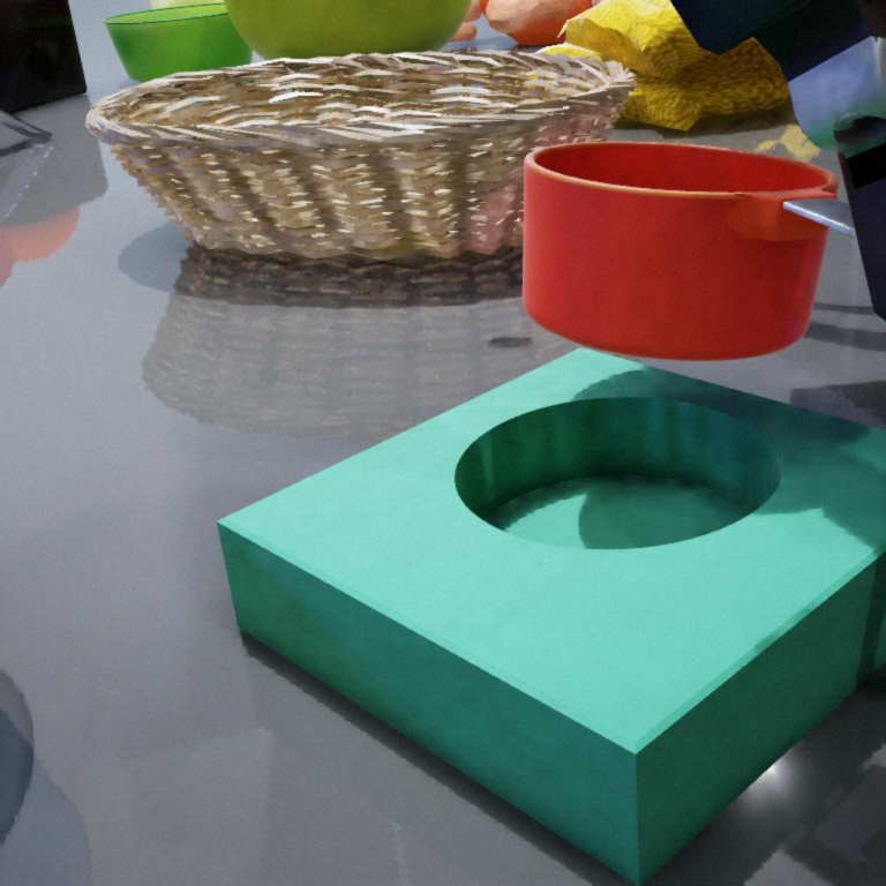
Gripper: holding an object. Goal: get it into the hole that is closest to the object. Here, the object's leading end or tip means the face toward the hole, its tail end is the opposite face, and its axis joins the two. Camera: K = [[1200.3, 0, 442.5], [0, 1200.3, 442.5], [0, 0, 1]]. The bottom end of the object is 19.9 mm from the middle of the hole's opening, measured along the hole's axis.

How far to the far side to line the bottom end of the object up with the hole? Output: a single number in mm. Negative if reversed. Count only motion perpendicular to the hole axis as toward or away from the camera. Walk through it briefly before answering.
Leading end at (660, 320), hole at (613, 464)
Gap along the axis ≈ 19.9 mm
Pushed straight in, it lands at (661, 405)
Its miss has a component of 57.3 px to the far side
Scale that way ≈ 2.1 px/mm
Offset = 57.3 / 2.1 = 27.3 mm
Answer: -27.3
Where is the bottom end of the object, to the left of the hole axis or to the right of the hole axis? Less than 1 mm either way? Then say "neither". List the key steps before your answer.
Leading end at (660, 320), hole at (613, 464)
Gap along the axis ≈ 19.9 mm
Pushed straight in, it lands at (661, 405)
Its miss has a component of 48.9 px right
Scale that way ≈ 4.84 px/mm
Offset = 48.9 / 4.84 = 10.1 mm
Answer: Right
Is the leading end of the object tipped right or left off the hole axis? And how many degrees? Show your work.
Leading end at (660, 320)
30 mm back along its center line: (677, 177)
If it were straight, that would be at (658, 179)
The difference has a component of 19.3 px right
At about 5.06 px/mm, that's 19.3 / 5.06 = 3.8 mm
Its tail end leans asin(3.8 / 30) = 7° that way, so its leading end points left
Answer: 7 degrees left
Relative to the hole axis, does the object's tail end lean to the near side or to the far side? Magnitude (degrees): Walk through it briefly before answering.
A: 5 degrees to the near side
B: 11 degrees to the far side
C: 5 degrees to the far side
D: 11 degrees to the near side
Leading end at (660, 320)
30 mm back along its center line: (677, 177)
If it were straight, that would be at (658, 179)
The difference has a component of 3.0 px to the far side
At about 1.25 px/mm, that's 3.0 / 1.25 = 2.4 mm
Its tail end leans asin(2.4 / 30) = 5° that way, so its leading end points to the near side
Answer: C
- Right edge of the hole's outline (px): (781, 460)
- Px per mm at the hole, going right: 5.1
